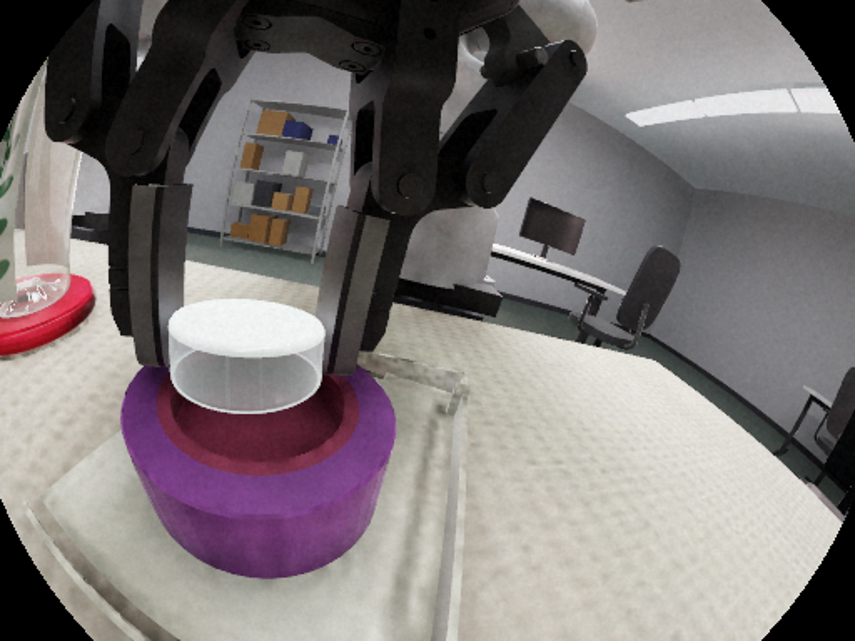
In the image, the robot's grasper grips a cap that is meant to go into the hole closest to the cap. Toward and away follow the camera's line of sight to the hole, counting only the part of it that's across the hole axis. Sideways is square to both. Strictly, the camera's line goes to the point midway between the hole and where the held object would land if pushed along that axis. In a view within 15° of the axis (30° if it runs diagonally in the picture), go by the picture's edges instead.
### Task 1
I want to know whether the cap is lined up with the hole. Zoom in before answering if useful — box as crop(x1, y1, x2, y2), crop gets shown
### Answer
crop(20, 120, 410, 510)
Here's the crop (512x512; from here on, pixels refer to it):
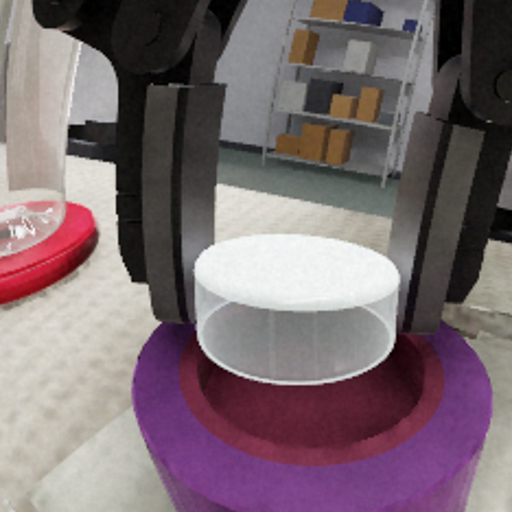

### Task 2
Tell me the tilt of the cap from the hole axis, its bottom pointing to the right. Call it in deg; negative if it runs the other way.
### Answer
0

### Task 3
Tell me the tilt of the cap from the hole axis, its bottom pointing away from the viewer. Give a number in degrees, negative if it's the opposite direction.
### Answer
-6

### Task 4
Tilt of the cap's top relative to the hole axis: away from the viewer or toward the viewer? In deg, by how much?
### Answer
away, 6 degrees
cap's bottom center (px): (295, 328)
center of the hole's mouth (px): (311, 358)
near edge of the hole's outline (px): (318, 447)
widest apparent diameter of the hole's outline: 229 px
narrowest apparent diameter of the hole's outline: 146 px
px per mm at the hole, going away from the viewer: 3.3
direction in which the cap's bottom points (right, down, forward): [-0.20, 0.95, 0.23]
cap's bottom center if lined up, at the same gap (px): (311, 339)
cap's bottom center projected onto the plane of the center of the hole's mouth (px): (296, 347)
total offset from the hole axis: 4.4 mm
